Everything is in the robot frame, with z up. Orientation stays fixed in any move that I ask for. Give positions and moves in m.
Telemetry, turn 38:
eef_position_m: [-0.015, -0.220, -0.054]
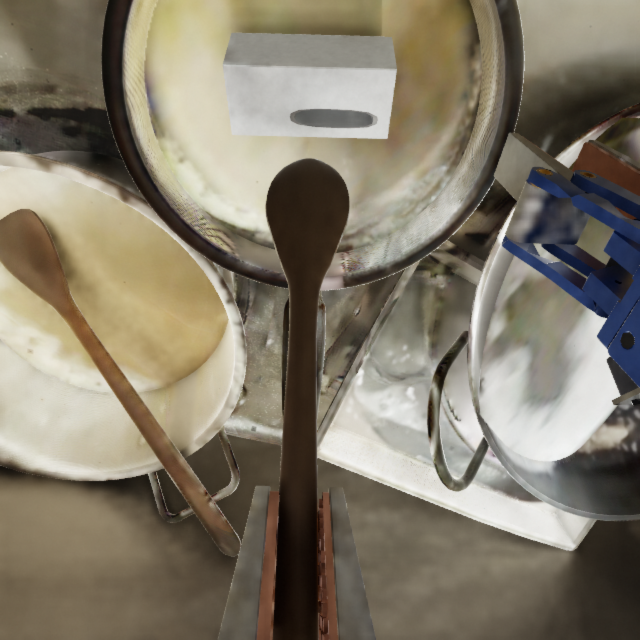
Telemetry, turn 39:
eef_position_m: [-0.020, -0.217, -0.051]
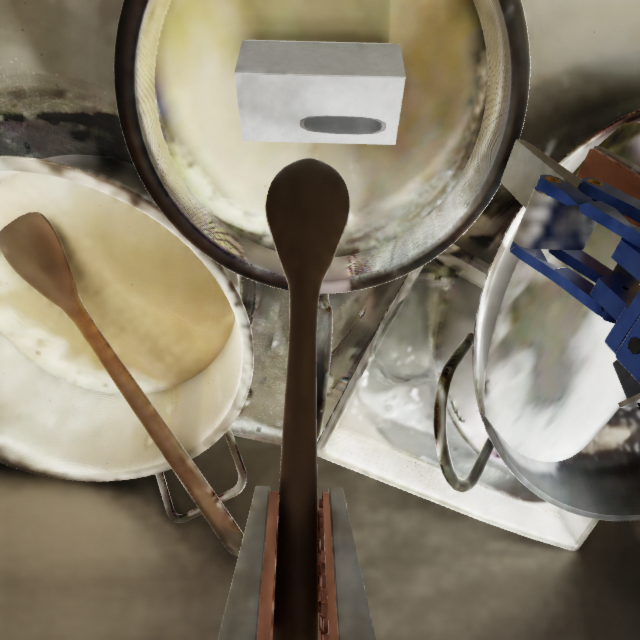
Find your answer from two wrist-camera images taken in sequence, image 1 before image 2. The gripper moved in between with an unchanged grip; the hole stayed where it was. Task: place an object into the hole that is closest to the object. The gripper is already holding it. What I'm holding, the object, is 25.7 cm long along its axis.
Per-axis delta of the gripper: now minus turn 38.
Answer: [-0.005, 0.003, 0.003]

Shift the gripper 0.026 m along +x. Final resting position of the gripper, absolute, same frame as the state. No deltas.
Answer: [0.006, -0.217, -0.051]
